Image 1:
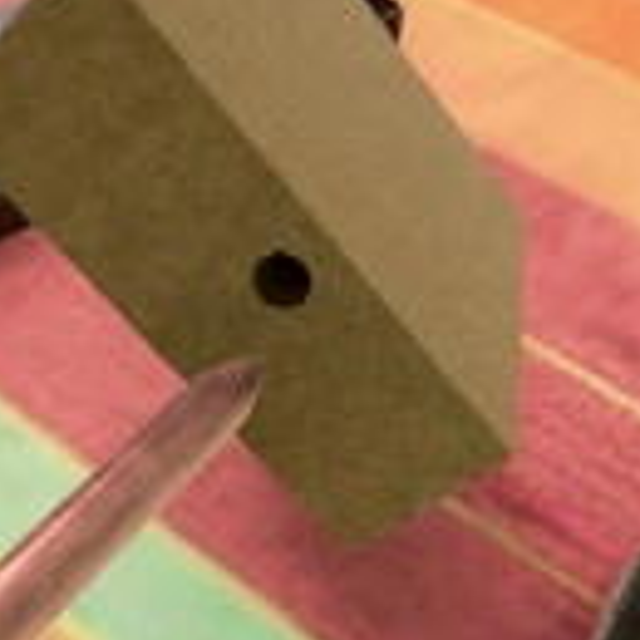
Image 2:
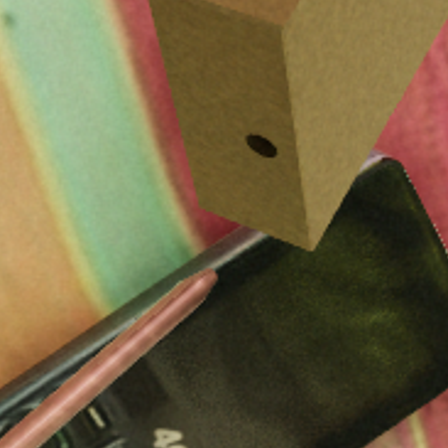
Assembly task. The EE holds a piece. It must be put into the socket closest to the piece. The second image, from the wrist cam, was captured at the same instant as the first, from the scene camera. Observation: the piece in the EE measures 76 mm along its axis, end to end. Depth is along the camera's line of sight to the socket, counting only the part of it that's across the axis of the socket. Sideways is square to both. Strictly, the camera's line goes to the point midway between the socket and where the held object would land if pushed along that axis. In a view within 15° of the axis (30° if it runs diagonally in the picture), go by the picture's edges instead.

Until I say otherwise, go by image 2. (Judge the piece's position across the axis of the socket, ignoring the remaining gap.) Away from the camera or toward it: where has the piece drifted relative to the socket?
Toward it
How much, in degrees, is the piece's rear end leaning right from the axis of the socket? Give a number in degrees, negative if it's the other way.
-17
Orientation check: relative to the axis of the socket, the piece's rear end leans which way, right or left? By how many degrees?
Left, 17°
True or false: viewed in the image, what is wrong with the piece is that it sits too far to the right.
True
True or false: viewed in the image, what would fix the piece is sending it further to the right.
False
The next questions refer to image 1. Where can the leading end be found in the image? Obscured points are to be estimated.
[250, 370]
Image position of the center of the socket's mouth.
[281, 281]
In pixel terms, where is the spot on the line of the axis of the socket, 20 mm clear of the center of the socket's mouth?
[218, 399]
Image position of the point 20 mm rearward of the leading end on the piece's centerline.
[52, 565]
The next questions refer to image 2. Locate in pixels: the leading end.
[212, 273]
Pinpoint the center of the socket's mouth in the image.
[261, 146]
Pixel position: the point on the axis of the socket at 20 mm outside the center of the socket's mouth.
[191, 262]
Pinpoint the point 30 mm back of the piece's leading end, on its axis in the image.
[47, 418]
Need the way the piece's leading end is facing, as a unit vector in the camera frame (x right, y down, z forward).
[0.72, -0.63, 0.28]
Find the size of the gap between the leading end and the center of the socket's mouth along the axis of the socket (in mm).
20.5 mm
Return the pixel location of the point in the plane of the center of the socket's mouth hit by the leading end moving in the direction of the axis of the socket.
[284, 152]
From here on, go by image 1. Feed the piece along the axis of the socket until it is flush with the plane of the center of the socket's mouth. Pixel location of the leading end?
[310, 253]
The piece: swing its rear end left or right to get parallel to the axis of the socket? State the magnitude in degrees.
Right, 12°
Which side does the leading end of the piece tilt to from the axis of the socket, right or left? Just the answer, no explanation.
Right
